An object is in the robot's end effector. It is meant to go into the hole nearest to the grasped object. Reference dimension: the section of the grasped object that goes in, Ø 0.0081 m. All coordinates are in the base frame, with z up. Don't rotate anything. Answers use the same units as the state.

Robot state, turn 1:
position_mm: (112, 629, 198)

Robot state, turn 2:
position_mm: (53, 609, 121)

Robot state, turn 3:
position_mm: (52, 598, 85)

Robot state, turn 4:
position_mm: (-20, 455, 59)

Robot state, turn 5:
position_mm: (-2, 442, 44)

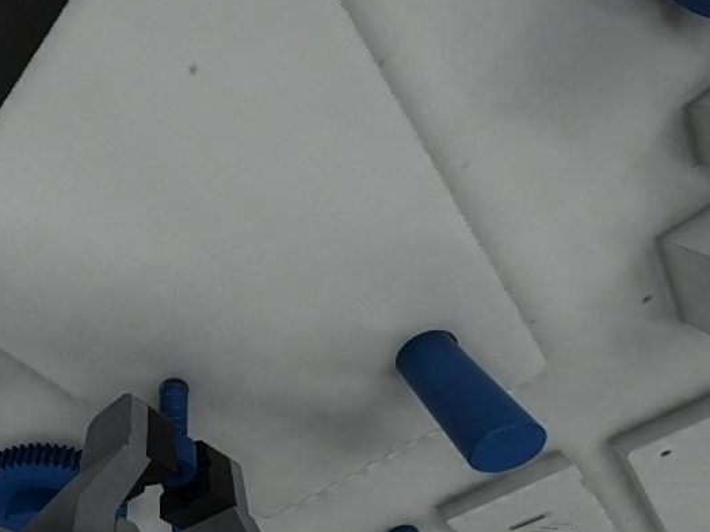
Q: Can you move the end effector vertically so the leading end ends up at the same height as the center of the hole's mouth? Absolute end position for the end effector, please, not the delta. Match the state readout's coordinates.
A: (-2, 442, 43)
